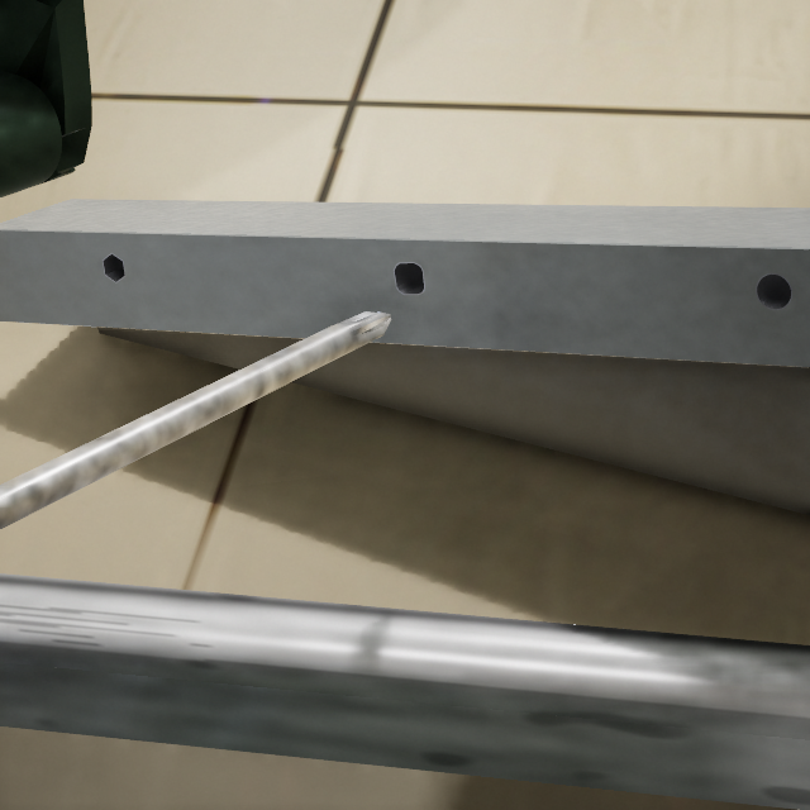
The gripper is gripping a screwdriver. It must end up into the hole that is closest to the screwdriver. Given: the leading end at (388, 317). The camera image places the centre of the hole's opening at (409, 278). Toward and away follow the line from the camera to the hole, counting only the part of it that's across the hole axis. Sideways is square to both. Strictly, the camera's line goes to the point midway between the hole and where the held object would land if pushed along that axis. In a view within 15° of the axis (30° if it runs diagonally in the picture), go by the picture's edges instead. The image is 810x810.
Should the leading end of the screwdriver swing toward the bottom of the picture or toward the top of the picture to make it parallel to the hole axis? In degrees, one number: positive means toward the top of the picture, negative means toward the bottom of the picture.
0.8

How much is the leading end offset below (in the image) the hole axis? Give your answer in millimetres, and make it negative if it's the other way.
4.5

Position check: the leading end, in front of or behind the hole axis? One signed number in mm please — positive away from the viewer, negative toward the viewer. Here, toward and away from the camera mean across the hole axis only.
-0.2

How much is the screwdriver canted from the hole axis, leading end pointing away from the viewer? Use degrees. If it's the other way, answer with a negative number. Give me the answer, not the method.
0.7

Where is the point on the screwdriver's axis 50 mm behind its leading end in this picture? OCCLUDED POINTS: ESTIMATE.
(227, 395)

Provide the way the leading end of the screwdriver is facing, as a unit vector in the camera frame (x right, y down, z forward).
[0.51, -0.29, 0.81]

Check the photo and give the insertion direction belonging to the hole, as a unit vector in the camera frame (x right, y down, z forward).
[0.52, -0.31, 0.80]

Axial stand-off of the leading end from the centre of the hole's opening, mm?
11.8 mm

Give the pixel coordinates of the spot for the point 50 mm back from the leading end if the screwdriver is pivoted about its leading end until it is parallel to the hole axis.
(226, 400)

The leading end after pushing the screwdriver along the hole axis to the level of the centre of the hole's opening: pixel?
(421, 299)

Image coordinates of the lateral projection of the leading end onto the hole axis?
(376, 295)
